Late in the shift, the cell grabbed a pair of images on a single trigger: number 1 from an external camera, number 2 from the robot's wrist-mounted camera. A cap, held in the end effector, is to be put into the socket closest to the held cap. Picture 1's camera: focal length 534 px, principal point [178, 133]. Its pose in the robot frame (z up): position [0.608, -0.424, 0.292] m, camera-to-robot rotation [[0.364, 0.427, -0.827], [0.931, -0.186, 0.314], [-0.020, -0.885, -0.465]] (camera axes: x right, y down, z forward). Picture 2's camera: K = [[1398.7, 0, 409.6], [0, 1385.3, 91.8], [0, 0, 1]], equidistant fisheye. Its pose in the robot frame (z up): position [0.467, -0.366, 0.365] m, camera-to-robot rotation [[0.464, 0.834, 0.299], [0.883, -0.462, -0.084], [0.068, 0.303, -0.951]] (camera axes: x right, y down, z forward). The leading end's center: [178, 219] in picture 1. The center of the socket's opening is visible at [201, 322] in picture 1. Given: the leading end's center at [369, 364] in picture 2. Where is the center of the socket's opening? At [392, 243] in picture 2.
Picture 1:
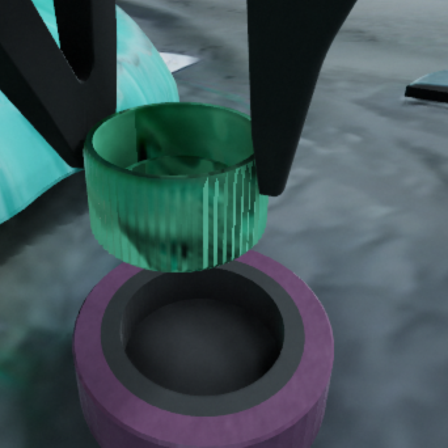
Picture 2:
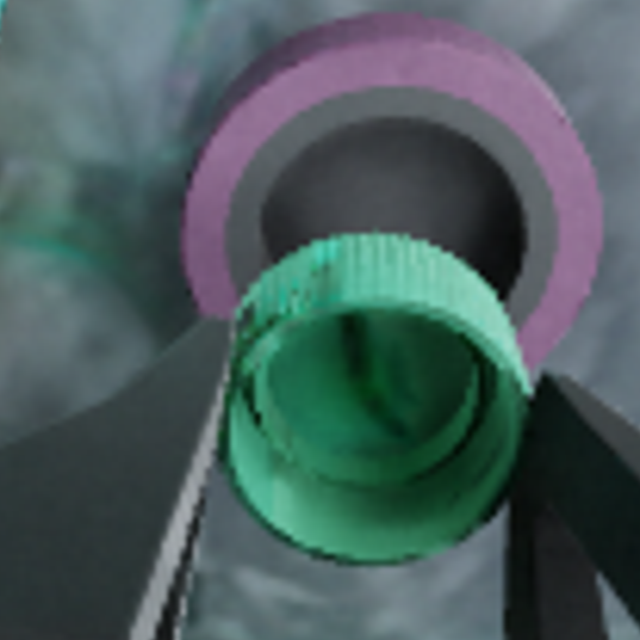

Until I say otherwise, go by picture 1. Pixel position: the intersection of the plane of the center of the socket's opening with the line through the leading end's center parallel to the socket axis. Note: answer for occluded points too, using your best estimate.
[181, 328]

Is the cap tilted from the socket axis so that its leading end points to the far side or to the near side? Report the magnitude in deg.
near side, 3.1 degrees

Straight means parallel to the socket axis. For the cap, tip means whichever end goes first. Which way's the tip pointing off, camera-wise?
Toward the camera.

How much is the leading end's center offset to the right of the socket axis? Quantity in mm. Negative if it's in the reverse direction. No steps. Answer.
-4.3

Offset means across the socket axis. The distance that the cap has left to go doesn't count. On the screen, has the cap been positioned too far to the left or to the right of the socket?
It has been positioned too far to the left.

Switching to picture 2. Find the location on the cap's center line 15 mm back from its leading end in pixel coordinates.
[374, 429]

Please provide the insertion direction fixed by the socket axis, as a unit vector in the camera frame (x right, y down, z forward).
[-0.07, -0.30, 0.95]

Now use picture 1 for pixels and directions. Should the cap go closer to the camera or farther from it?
Farther

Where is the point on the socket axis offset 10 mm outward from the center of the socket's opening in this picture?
[201, 286]

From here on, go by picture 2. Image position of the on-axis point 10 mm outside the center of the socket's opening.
[397, 277]

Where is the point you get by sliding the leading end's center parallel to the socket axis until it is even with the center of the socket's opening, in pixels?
[360, 258]

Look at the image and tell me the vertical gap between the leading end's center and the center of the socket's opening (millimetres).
27.8 mm

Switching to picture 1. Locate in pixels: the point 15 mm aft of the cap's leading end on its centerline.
[177, 145]
